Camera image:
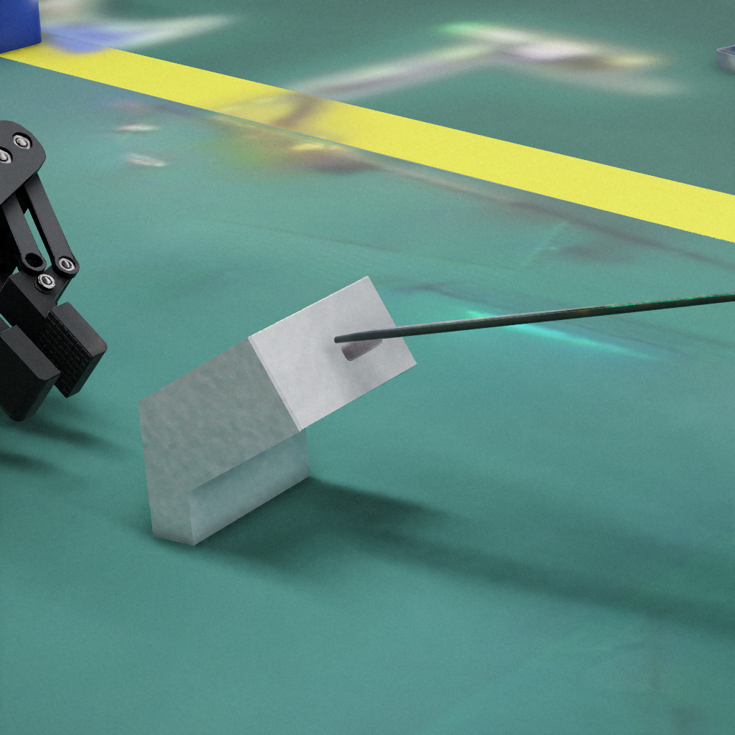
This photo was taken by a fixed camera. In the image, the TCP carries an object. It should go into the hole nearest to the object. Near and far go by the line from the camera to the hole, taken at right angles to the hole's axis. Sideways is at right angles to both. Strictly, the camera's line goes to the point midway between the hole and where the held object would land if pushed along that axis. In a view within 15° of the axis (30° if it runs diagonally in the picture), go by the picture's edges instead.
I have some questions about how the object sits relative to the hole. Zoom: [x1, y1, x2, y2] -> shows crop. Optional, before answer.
[220, 140, 520, 440]
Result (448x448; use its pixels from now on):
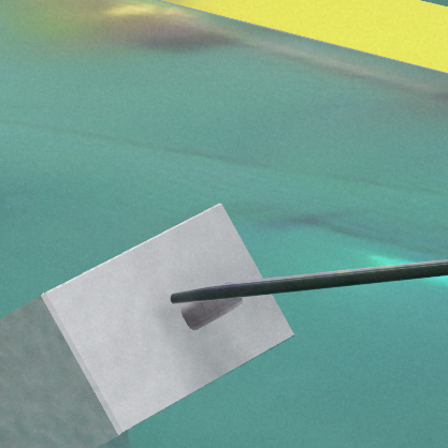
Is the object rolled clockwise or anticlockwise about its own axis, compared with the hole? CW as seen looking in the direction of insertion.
clockwise
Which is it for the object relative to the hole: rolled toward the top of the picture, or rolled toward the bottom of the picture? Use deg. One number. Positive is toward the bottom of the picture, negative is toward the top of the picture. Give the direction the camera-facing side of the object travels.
-12
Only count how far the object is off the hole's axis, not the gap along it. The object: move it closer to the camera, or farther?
Farther
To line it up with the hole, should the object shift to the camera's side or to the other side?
the other side
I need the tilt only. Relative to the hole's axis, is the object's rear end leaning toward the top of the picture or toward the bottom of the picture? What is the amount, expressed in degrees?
down, 19°
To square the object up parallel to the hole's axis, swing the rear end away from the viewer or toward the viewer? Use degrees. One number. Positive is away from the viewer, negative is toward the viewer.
-5
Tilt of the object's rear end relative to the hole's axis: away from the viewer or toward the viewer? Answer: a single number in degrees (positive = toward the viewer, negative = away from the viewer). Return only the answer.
-5
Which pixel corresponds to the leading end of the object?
(187, 296)
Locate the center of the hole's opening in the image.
(212, 306)
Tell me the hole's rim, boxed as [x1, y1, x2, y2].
[178, 279, 245, 332]
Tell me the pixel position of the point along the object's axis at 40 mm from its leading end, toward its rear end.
(397, 273)
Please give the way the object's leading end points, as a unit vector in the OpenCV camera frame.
[-0.82, 0.08, 0.56]
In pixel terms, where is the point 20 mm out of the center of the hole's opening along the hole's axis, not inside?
(293, 260)
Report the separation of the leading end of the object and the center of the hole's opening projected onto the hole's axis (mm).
5 mm
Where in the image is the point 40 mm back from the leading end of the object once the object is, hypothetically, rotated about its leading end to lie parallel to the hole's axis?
(355, 201)
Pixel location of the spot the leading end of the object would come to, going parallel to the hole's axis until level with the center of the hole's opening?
(167, 307)
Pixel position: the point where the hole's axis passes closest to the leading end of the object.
(232, 294)
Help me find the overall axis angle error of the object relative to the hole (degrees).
20°
